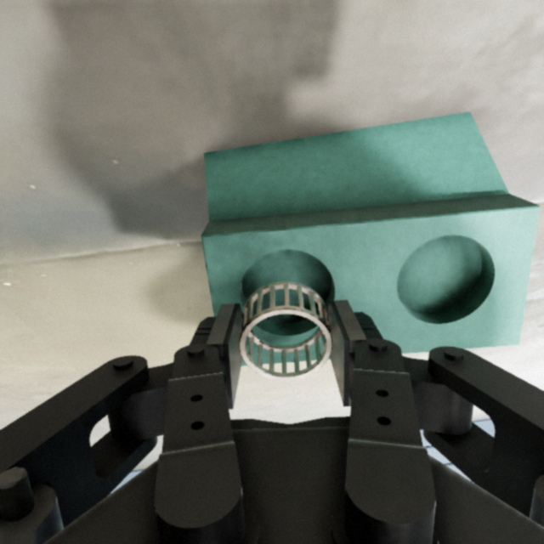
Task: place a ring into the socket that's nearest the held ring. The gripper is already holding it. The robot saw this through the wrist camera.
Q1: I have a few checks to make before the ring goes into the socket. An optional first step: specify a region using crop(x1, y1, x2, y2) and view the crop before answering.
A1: crop(200, 190, 390, 380)
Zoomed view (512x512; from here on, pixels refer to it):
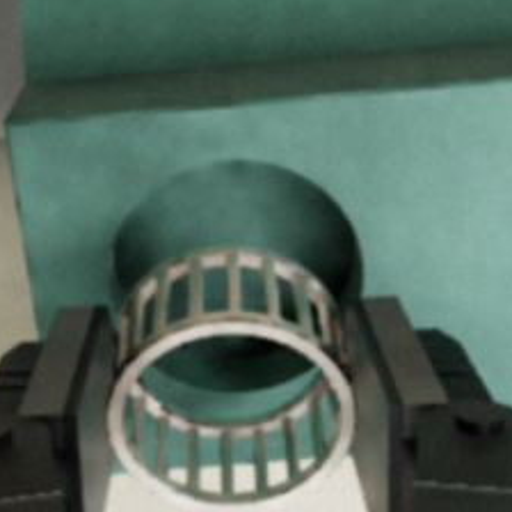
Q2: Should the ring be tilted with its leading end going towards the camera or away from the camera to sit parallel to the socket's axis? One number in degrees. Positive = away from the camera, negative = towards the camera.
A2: 8
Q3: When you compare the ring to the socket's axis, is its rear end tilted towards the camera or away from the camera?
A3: away
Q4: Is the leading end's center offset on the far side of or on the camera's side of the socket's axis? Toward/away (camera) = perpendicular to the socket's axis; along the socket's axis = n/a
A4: far side
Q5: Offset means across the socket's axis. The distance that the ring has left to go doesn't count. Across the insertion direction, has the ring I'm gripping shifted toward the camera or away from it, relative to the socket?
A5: It has shifted away from the camera.
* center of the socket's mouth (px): (235, 281)
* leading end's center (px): (228, 341)
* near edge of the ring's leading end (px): (221, 243)
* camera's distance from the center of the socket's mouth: 16.8 cm
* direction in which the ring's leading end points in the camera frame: [0.00, -0.51, 0.86]
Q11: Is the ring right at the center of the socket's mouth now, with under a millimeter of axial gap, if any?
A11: no
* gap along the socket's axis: 7.3 mm
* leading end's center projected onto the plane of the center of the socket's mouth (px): (227, 318)
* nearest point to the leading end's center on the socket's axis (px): (237, 302)
